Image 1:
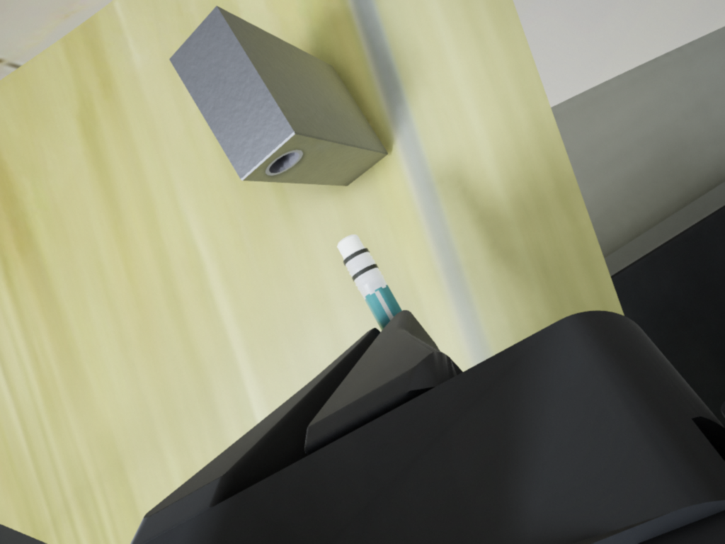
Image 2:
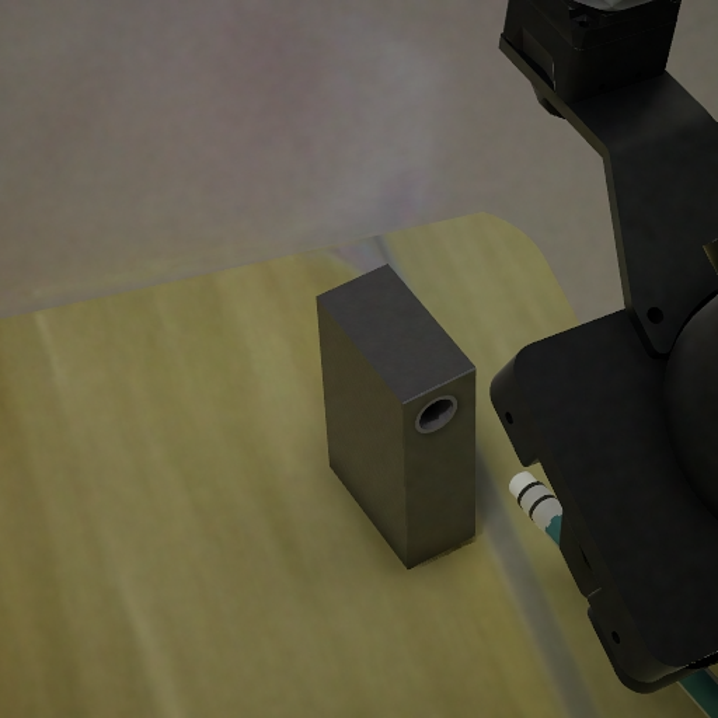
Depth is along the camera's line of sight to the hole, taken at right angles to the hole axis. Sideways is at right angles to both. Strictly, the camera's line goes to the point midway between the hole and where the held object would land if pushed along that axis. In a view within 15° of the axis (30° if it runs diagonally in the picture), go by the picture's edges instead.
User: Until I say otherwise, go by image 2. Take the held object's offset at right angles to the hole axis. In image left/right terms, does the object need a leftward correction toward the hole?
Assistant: Yes

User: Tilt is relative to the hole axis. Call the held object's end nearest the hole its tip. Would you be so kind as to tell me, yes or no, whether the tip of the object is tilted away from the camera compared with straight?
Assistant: Yes
